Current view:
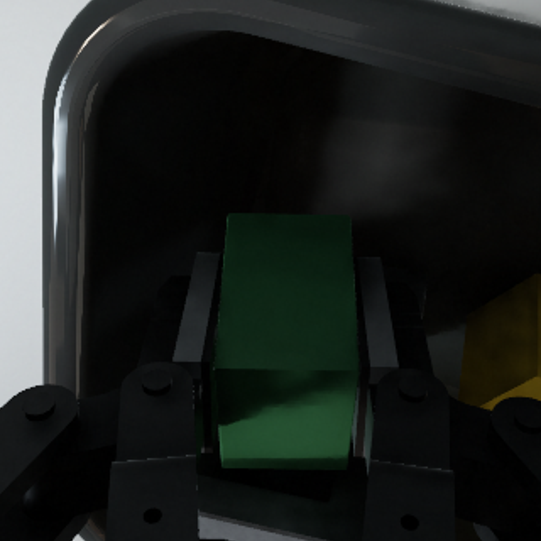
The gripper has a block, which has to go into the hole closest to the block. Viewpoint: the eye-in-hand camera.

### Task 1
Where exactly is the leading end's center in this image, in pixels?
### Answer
(285, 388)
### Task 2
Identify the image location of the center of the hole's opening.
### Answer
(284, 413)
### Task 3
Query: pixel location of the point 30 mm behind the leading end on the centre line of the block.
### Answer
(287, 305)
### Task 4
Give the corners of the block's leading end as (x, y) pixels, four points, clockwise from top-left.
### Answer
(232, 317), (340, 319), (347, 471), (221, 469)
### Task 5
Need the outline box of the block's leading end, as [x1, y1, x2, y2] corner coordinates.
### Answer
[221, 317, 347, 471]
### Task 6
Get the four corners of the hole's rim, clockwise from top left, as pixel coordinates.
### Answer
(248, 340), (361, 361), (328, 503), (194, 473)
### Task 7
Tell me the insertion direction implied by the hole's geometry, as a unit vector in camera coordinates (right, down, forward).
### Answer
[-0.02, 0.86, 0.51]
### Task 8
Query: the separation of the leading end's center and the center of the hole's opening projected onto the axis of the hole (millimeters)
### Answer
6 mm
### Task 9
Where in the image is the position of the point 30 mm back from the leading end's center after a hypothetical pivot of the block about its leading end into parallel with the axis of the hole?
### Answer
(288, 284)
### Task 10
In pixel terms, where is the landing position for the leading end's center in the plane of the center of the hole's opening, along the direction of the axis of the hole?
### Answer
(285, 406)
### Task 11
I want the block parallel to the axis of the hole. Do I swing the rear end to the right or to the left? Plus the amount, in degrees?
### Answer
0 deg
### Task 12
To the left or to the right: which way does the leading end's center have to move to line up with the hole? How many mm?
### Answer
0 mm
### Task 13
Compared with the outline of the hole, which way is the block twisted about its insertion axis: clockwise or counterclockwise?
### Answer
It's twisted counterclockwise.
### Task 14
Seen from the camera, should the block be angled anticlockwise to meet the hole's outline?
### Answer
No
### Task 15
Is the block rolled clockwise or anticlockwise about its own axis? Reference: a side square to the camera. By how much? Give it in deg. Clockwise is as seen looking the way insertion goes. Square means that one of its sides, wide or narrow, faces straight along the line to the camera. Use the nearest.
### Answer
0 deg
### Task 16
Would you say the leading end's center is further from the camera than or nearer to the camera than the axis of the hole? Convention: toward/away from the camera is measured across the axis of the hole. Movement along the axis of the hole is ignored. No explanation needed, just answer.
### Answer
further
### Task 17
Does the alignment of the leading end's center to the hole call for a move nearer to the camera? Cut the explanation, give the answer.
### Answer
yes
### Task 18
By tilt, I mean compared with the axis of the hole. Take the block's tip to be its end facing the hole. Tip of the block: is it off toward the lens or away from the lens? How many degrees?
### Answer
Away from the lens, 12°
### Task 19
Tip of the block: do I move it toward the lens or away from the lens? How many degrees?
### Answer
Toward the lens, 12°
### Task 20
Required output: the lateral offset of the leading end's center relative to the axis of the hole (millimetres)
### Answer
2 mm
